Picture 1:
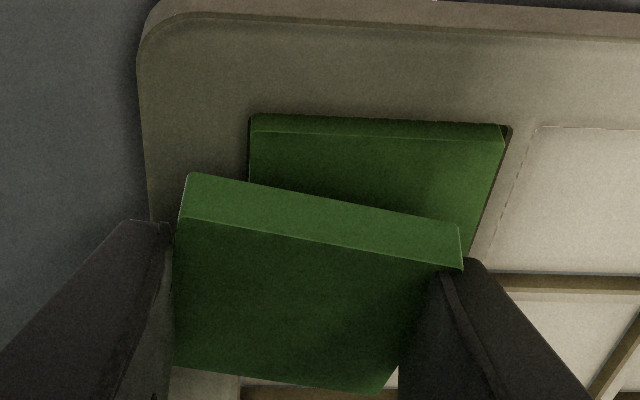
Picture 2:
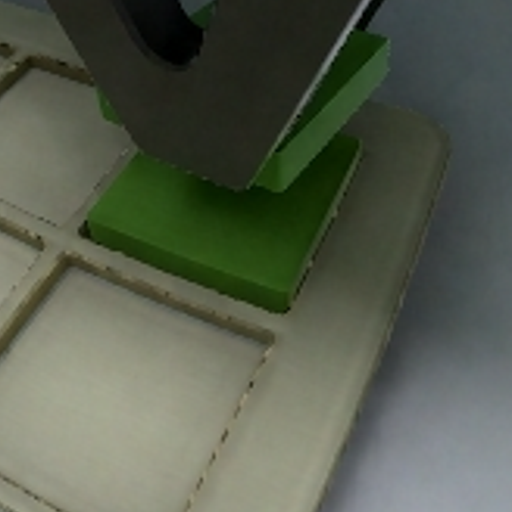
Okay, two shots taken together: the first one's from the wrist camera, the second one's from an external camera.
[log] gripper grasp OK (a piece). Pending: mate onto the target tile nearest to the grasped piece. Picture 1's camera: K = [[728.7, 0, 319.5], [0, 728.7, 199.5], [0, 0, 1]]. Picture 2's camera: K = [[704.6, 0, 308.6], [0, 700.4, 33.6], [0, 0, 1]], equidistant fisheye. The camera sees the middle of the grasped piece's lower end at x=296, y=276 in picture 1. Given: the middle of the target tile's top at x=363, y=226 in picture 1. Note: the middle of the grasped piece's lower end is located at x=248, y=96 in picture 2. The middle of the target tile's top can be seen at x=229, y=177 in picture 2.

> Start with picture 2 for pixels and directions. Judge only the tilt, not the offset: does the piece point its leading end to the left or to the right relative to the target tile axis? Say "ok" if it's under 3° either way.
ok
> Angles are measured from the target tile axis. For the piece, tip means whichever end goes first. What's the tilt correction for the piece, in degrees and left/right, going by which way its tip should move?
2° left
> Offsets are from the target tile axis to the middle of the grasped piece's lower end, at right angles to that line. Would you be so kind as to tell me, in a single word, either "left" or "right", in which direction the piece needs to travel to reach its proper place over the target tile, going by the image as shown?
left
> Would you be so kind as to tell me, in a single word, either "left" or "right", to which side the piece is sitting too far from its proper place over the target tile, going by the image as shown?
right
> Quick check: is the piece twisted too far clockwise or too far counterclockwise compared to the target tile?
clockwise
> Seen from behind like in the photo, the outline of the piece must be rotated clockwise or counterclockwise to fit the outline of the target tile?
counterclockwise
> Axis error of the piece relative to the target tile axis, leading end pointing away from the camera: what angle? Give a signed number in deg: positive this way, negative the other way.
-5
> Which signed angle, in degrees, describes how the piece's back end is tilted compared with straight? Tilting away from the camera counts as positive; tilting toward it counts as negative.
+5°
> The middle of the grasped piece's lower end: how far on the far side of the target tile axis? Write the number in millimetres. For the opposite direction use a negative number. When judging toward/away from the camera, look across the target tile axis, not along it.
6.8
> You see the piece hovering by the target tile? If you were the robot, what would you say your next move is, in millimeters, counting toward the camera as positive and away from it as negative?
+6.8 mm
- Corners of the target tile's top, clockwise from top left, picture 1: x=249, y=129, x=509, y=142, x=451, y=301, x=243, y=295
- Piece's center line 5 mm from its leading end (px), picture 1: x=293, y=318
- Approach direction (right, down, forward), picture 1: [-0.04, -0.70, 0.71]
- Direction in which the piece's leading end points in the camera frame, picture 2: [0.02, 0.86, 0.50]
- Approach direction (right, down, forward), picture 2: [-0.02, 0.82, 0.57]
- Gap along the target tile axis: 6.7 mm
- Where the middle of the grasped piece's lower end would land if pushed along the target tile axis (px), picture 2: x=249, y=137
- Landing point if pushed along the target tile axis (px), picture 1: x=295, y=228
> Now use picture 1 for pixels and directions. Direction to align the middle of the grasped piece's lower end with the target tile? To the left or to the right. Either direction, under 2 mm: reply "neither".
Right
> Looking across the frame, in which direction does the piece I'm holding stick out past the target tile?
To the left.
